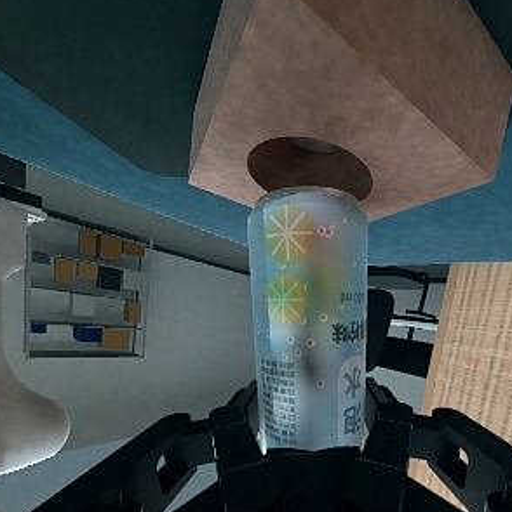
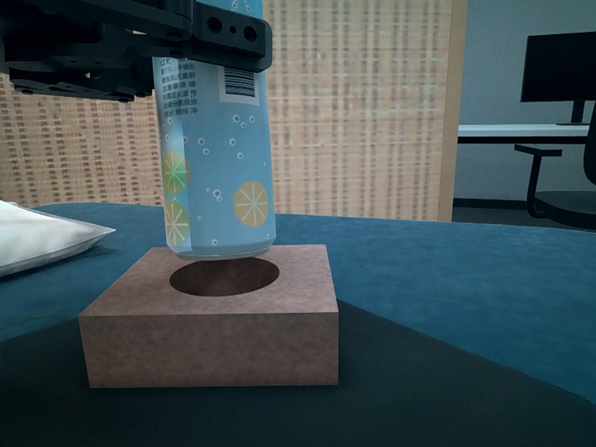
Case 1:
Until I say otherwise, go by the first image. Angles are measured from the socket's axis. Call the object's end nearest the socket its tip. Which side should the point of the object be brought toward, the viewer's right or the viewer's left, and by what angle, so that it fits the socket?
The viewer's right, 10°

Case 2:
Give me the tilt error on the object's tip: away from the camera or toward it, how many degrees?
Toward the camera, 4°

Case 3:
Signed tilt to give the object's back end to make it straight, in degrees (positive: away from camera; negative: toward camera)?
-4°
